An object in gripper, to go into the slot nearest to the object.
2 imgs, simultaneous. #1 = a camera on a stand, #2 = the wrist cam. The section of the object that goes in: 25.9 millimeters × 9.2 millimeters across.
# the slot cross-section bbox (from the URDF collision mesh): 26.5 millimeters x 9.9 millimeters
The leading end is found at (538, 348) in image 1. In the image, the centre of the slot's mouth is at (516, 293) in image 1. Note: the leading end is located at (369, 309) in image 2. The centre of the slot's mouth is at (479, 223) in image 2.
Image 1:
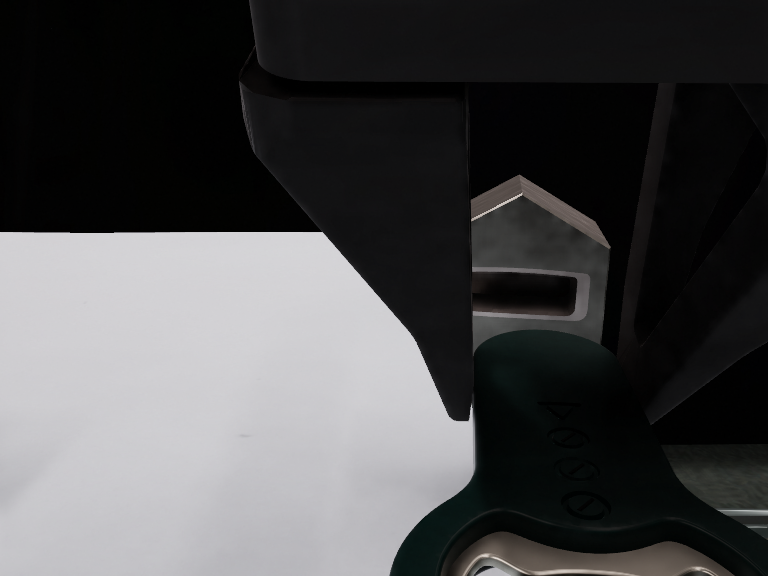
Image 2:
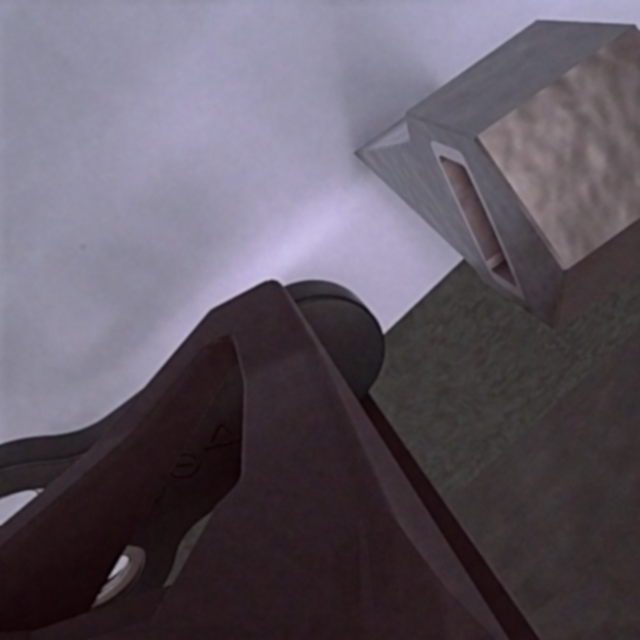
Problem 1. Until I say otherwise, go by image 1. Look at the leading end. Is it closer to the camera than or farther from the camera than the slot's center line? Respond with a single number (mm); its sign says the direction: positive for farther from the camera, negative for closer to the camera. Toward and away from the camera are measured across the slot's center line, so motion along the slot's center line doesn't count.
+4.6
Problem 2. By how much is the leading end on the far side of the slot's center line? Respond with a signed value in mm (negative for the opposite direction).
+4.6
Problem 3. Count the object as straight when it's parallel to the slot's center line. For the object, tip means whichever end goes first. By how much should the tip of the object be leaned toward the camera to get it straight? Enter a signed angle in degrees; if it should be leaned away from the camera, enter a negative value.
-2°
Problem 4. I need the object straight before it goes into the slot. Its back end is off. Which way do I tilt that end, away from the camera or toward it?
Toward the camera.
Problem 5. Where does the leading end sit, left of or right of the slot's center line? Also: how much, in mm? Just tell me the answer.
3.4 mm right
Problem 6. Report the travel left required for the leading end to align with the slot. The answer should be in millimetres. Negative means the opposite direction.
+3.4
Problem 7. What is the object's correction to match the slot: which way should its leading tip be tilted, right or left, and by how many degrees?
Right, 2 degrees
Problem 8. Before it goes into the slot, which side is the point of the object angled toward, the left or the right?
It's angled toward the left.
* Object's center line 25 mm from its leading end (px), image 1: (551, 409)
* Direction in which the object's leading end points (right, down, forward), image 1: [0.11, -0.32, 0.94]
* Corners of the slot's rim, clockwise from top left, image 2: (436, 153), (466, 166), (520, 289), (489, 270)
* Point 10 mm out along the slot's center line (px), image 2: (432, 256)
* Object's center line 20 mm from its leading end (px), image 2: (279, 375)
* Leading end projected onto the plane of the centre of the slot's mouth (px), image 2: (475, 234)
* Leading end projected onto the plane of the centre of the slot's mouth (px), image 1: (533, 310)
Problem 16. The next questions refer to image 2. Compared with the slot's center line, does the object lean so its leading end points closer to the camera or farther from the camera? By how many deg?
3° closer
